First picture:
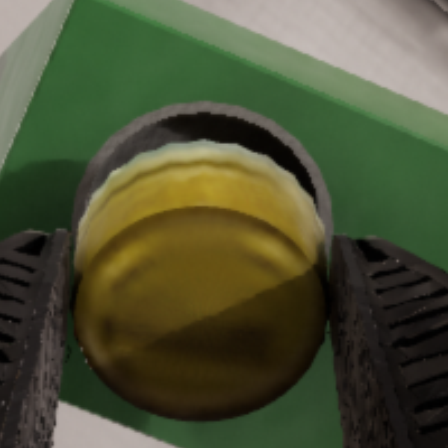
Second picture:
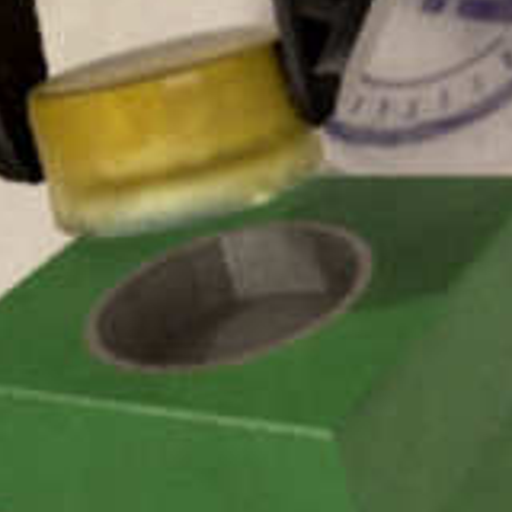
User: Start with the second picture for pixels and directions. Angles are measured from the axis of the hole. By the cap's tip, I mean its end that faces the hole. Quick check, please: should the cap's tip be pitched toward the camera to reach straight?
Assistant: No

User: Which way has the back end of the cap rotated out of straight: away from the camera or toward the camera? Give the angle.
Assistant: Away from the camera, 8°

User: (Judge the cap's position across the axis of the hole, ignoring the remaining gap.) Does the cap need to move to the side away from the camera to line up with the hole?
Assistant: Yes

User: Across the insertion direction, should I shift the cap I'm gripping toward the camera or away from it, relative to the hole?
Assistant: I should shift it away from the camera.

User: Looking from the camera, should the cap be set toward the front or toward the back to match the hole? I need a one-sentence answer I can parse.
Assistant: It should be set toward the back.

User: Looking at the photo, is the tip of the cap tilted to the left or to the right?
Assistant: To the left.

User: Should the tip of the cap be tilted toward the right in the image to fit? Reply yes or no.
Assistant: yes

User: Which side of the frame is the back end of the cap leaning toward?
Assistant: Right
